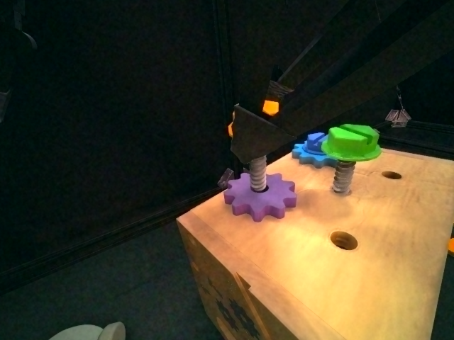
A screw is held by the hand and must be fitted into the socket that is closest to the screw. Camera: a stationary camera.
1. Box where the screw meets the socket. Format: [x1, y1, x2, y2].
[210, 110, 310, 210]
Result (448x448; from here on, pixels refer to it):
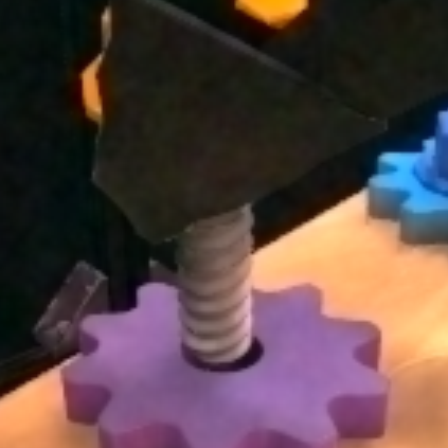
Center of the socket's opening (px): (222, 349)
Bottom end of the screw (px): (219, 340)
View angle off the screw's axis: 46 degrees
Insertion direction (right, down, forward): [0.10, 0.88, 0.46]
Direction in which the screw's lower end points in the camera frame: [0.12, 0.77, 0.62]
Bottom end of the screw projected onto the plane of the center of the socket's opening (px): (219, 349)
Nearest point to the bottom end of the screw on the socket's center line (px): (221, 340)
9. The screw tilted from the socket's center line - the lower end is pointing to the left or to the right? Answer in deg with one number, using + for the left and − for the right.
0
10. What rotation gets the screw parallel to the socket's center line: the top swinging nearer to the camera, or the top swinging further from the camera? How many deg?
Further, 11 degrees
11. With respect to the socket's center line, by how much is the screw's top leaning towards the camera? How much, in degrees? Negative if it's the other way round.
11
